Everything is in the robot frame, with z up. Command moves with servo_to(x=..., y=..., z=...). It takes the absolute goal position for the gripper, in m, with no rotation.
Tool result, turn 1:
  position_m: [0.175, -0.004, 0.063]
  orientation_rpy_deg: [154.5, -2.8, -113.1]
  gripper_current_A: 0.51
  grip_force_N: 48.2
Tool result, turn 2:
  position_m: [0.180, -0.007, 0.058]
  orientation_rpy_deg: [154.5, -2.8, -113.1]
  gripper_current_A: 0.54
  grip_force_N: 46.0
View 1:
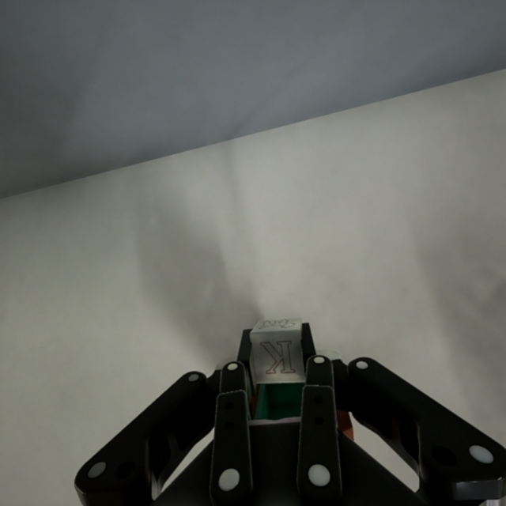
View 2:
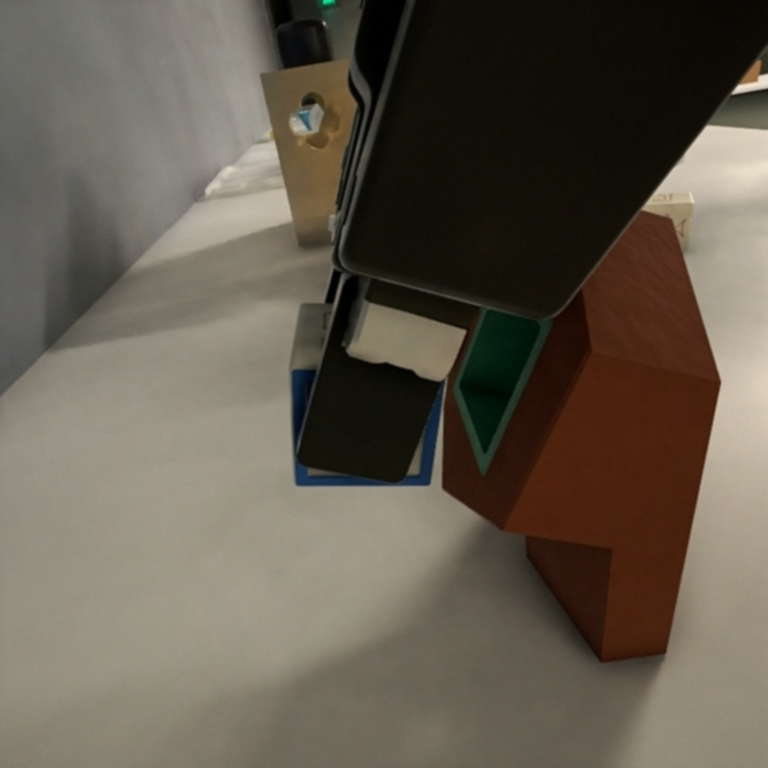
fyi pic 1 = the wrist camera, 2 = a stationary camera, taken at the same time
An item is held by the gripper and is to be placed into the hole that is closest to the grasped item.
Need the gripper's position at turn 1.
[0.175, -0.004, 0.063]
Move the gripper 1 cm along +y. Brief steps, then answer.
Now at [0.180, -0.007, 0.058]
Move by [0.000, 0.010, 0.000]
x: 0.180 + 0.000 = 0.180
y: -0.007 + 0.010 = 0.003
z: 0.058 + 0.000 = 0.058
So: servo_to(x=0.180, y=0.003, z=0.058)
